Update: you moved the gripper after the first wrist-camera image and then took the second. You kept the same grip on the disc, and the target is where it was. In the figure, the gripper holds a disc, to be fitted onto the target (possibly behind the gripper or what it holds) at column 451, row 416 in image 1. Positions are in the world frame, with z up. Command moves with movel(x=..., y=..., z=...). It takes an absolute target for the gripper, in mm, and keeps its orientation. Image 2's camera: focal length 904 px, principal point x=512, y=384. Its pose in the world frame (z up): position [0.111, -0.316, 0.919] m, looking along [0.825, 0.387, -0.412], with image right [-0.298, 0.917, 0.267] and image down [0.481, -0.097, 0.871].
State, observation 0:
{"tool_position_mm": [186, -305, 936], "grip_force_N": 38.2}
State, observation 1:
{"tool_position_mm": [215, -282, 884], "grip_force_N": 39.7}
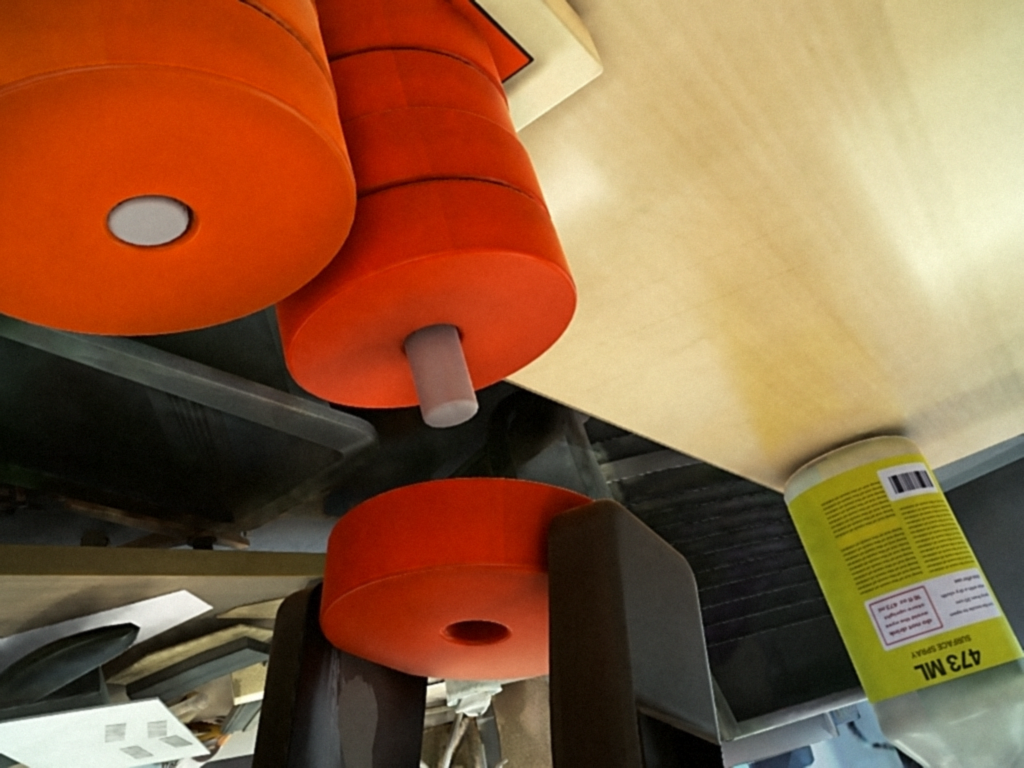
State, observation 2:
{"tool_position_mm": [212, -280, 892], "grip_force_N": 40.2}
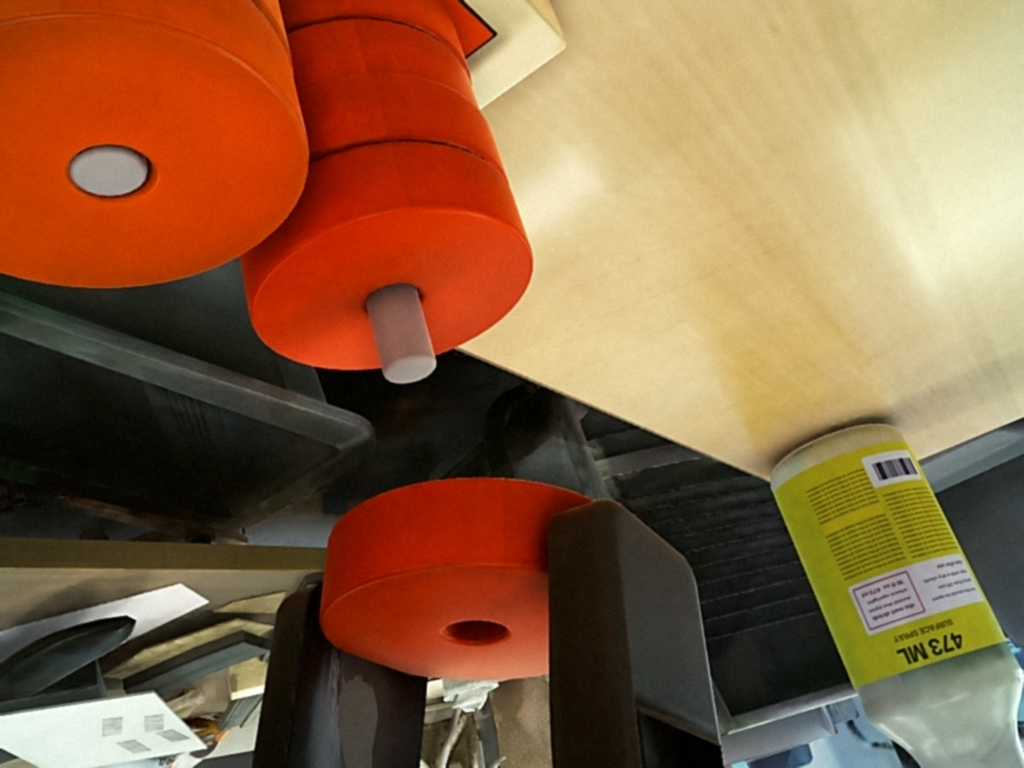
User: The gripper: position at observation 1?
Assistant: [215, -282, 884]

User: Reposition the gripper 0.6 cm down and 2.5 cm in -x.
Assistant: movel(x=187, y=-280, z=886)
